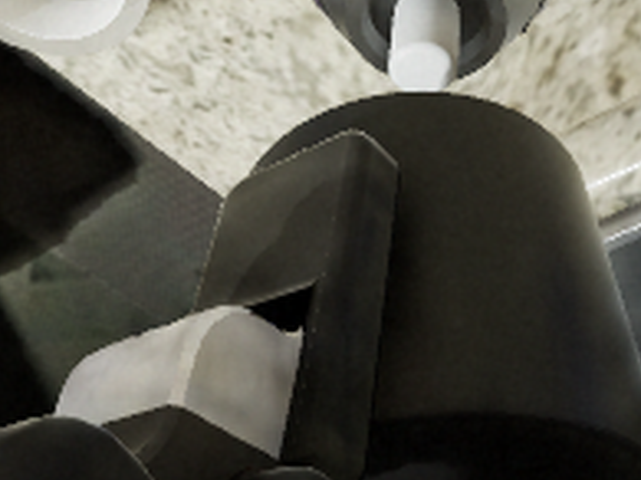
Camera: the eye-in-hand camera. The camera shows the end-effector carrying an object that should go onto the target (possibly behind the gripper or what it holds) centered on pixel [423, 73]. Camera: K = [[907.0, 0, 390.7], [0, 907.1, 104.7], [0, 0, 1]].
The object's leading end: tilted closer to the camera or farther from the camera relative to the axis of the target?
Farther
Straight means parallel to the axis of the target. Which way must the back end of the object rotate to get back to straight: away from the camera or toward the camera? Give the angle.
Away from the camera, 5°
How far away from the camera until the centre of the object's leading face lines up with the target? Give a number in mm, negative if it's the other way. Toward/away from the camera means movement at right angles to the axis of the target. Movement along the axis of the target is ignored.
0
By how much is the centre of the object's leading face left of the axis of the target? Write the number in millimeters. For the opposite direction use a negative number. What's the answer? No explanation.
0
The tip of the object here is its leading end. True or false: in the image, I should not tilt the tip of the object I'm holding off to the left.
True
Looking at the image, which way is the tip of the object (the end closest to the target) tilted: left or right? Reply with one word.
left
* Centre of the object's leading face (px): (412, 229)
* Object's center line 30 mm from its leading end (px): (429, 412)
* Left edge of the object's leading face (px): (234, 233)
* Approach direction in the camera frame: [0.06, -0.68, 0.73]
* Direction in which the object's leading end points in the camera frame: [-0.05, -0.62, 0.78]
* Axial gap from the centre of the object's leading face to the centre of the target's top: 34 mm
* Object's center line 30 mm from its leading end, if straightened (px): (400, 423)
